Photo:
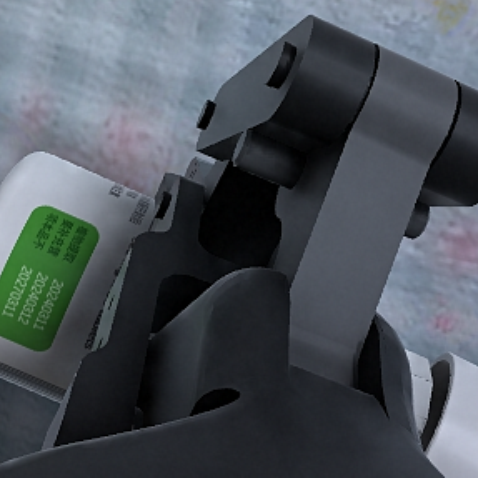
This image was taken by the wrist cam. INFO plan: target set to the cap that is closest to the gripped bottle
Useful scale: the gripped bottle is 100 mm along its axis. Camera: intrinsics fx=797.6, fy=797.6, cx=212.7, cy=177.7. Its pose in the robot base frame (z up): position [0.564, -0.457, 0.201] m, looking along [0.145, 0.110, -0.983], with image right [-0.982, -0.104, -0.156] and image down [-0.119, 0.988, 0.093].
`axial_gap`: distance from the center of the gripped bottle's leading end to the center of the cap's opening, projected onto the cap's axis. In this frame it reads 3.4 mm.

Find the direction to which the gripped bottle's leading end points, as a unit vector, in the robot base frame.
[-0.94, 0.31, -0.15]
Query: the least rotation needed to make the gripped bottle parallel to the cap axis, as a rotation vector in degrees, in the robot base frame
[3, 9, -1]
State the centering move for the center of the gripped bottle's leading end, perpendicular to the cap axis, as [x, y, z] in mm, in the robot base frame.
[-0.4, -1.1, 2.4]
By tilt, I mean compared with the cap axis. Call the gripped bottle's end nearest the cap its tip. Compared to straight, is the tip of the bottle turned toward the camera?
No
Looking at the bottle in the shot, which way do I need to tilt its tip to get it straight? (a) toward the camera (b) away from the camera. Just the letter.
a
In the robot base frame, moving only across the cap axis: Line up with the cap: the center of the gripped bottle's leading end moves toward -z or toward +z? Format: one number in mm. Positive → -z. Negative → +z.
-2.4
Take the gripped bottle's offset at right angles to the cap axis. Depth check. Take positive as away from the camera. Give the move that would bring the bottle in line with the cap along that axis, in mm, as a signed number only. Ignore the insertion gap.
-2.6
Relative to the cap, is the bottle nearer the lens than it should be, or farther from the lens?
Farther
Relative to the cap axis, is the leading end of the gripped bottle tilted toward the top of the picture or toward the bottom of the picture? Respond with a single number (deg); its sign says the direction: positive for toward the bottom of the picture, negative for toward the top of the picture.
-4
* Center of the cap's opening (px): (413, 429)
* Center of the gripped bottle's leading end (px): (396, 422)
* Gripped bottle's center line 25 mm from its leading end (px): (295, 378)
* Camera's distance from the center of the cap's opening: 19.1 cm
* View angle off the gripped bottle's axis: 69°
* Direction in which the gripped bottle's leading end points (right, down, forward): [0.91, 0.40, 0.04]
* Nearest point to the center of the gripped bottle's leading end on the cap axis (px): (399, 421)
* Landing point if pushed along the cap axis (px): (410, 429)
